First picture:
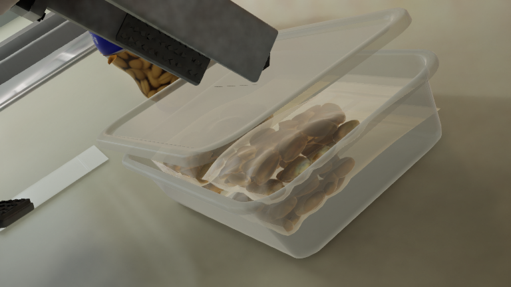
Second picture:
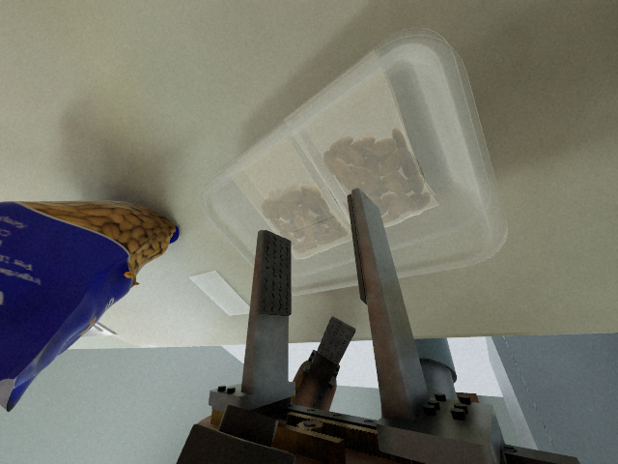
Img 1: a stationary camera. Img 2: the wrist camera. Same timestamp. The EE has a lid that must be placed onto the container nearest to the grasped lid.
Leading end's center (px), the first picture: (234, 88)
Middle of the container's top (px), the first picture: (257, 111)
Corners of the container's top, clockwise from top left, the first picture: (110, 159), (258, 50), (459, 46), (255, 220)
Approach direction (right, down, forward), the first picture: [0.47, 0.80, 0.37]
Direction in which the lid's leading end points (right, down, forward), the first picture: [0.47, 0.83, 0.29]
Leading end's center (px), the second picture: (325, 219)
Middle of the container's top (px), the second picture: (330, 200)
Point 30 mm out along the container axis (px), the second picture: (323, 226)
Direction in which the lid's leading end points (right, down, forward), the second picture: [0.31, -0.60, 0.74]
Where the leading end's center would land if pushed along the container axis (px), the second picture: (328, 206)
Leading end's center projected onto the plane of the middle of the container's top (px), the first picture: (249, 114)

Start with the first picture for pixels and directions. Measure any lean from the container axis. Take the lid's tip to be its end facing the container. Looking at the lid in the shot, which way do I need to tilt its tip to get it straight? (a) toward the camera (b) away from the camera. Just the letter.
b

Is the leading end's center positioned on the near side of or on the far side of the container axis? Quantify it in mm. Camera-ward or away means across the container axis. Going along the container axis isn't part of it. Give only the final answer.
Far side, 2.1 mm

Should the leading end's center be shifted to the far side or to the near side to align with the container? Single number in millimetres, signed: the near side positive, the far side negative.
2.1

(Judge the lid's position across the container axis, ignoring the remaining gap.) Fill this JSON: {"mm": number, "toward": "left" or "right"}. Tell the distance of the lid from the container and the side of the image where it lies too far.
{"mm": 4.3, "toward": "left"}

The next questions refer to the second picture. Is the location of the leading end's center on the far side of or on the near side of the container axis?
Far side

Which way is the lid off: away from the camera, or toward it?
away
